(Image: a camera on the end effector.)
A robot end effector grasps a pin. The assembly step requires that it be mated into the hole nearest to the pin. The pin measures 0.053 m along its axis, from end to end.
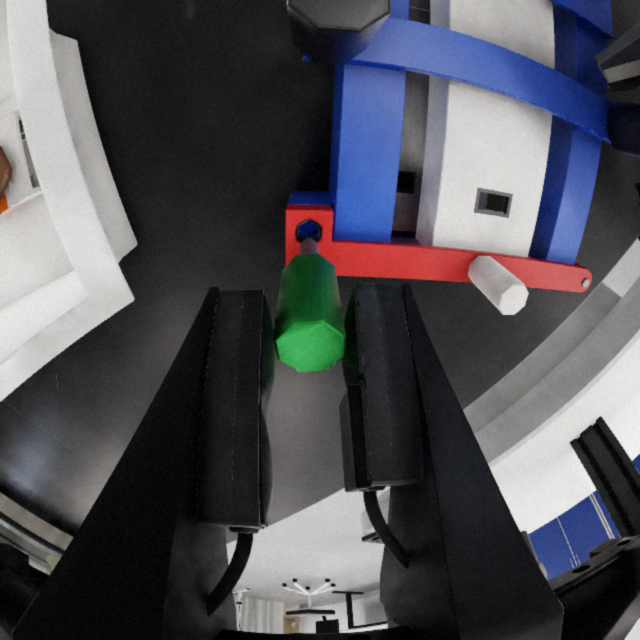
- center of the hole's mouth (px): (308, 232)
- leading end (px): (308, 241)
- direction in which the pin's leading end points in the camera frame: [-0.03, -0.60, 0.80]
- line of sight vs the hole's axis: 16 degrees
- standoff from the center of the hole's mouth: 3.1 mm
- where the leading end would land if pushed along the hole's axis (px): (308, 238)
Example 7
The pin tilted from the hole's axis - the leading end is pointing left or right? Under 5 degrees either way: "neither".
neither
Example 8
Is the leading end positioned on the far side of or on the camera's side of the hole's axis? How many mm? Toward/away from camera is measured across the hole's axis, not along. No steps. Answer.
far side, 2.1 mm
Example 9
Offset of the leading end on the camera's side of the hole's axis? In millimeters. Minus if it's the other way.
-2.1
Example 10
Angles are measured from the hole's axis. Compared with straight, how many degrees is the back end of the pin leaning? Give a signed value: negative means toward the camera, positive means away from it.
+5°
